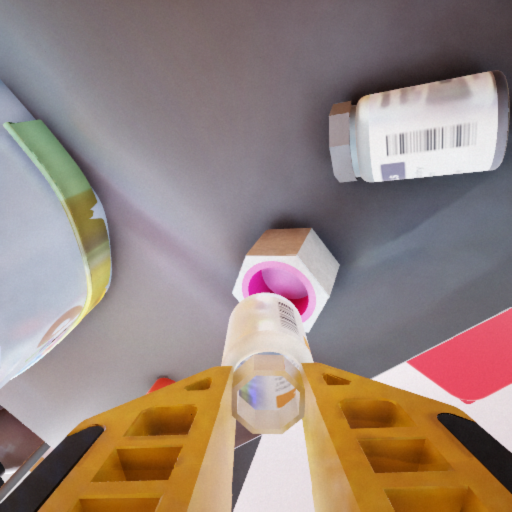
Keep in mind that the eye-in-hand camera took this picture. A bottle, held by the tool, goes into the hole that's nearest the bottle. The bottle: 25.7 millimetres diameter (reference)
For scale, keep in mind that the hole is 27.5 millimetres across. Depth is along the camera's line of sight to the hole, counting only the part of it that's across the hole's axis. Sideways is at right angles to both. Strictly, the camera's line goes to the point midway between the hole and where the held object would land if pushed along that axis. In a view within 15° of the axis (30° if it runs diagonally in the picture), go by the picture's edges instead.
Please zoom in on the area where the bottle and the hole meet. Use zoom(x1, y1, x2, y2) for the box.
zoom(180, 160, 490, 470)
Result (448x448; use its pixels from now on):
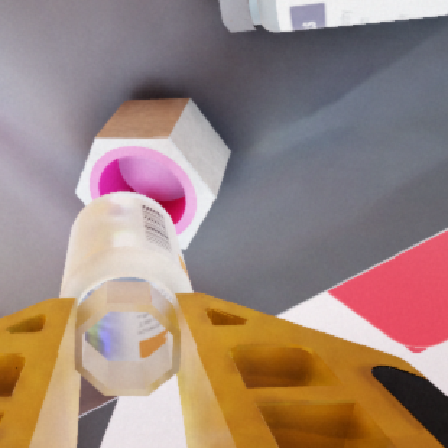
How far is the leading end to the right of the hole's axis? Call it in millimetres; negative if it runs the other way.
+1
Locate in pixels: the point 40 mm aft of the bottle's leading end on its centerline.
[128, 343]
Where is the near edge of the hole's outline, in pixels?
[158, 162]
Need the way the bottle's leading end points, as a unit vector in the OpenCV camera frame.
[0.00, -0.25, 0.97]
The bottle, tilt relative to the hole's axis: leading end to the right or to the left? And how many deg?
left, 13 degrees
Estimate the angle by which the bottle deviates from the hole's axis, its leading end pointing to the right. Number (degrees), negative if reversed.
-13
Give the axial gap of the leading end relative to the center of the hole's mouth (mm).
31 mm
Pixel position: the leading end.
[123, 239]
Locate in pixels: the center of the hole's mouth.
[141, 195]
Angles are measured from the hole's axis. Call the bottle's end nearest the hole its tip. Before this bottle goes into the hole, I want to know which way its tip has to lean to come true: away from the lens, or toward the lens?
Toward the lens
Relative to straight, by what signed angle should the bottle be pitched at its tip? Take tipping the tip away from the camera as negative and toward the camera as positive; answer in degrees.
+21°
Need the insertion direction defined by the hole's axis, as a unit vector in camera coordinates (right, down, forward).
[0.34, -0.45, 0.82]
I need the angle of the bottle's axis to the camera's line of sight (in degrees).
26 degrees
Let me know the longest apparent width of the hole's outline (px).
92 px
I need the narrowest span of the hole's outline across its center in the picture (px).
72 px
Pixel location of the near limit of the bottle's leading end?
[142, 193]
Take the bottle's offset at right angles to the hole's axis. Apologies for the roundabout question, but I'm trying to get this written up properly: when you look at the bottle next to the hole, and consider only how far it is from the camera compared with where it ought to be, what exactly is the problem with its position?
It's too close to the camera
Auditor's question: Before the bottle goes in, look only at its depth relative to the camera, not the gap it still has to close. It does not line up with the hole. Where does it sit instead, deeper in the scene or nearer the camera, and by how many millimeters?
Nearer the camera, 10 mm
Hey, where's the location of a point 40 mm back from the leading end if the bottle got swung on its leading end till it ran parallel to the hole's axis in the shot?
[51, 375]
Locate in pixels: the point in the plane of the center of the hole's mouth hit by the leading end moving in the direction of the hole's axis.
[157, 174]
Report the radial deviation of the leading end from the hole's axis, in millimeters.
10 mm
